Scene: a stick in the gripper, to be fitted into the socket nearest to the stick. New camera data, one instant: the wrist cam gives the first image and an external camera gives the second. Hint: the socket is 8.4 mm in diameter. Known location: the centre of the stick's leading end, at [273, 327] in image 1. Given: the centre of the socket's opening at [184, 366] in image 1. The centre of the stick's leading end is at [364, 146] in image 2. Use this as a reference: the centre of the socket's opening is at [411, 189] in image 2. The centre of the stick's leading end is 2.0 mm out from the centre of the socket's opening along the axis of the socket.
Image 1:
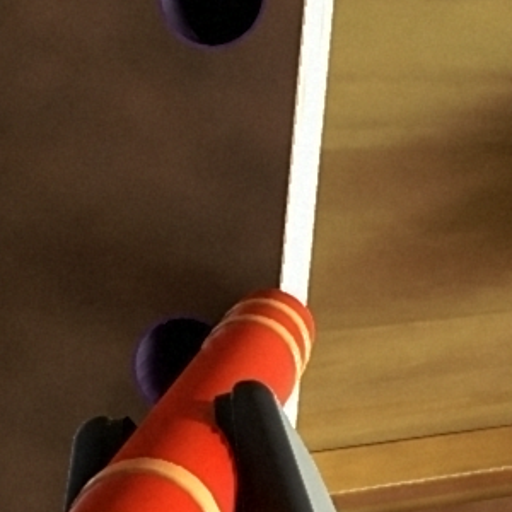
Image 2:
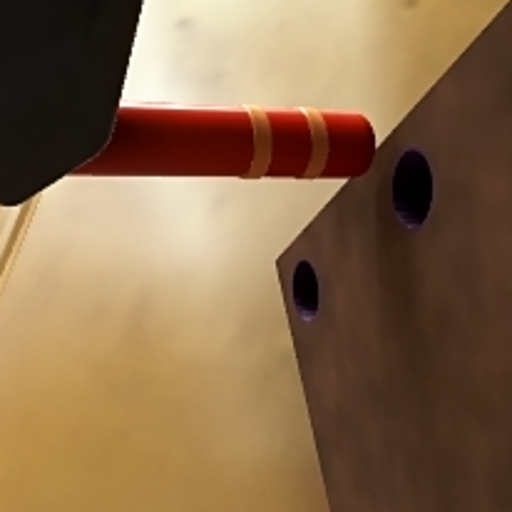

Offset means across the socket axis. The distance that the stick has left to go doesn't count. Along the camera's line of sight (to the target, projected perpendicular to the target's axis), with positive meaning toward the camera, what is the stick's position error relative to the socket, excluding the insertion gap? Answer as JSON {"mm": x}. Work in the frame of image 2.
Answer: {"mm": -7}
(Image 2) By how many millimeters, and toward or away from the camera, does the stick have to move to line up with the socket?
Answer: 7 mm toward the camera.
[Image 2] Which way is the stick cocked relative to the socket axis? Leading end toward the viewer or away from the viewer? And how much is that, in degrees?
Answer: Away, 3°
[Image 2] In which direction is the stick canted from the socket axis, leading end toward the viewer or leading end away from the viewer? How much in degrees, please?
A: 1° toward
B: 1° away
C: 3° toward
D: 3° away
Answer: D
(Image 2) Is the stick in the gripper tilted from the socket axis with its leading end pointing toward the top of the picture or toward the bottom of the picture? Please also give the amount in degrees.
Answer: 0°
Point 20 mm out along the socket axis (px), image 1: [140, 415]
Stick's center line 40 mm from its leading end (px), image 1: [187, 465]
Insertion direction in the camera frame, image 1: [0.10, -0.18, 0.98]
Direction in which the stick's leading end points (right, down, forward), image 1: [0.12, -0.23, 0.97]
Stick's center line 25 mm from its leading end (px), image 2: [155, 140]
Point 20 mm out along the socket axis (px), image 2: [243, 190]
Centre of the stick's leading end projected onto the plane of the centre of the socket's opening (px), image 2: [378, 146]
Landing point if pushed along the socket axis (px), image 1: [275, 324]
